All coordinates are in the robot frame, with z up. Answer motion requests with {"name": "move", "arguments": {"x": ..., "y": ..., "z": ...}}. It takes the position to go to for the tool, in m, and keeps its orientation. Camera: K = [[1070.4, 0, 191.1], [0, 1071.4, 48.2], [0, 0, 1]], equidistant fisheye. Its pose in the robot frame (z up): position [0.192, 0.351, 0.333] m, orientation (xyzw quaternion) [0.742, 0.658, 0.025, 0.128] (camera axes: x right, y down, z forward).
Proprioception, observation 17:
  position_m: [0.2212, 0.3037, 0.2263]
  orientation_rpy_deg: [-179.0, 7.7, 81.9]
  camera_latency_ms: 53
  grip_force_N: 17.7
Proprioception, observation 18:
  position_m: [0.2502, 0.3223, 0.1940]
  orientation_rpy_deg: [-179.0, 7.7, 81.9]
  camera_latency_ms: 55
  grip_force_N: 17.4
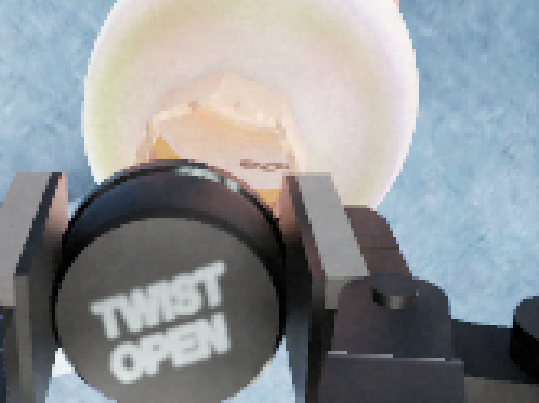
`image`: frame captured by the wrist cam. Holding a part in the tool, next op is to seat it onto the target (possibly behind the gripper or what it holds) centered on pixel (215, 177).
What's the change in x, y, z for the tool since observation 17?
[0.0290, 0.0186, -0.0323]
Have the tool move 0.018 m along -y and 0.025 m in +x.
{"name": "move", "arguments": {"x": 0.2752, "y": 0.3043, "z": 0.1940}}
